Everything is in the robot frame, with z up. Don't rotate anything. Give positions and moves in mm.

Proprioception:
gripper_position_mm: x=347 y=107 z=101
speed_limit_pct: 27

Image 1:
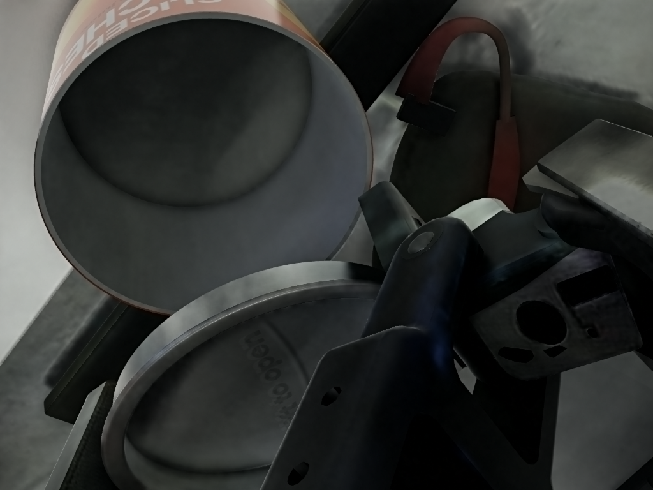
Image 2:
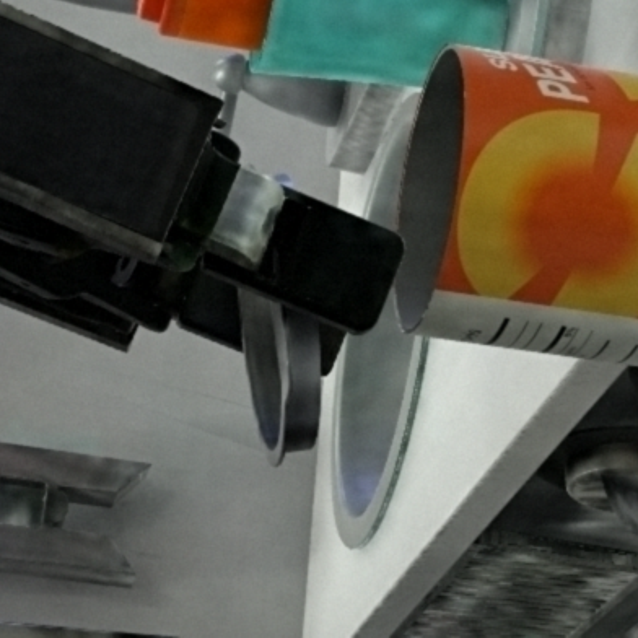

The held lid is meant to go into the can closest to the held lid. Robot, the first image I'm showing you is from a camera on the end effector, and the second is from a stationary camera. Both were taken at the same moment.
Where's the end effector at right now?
x=347 y=107 z=101
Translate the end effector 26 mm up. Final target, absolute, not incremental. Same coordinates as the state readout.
x=347 y=107 z=127
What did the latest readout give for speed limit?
27%
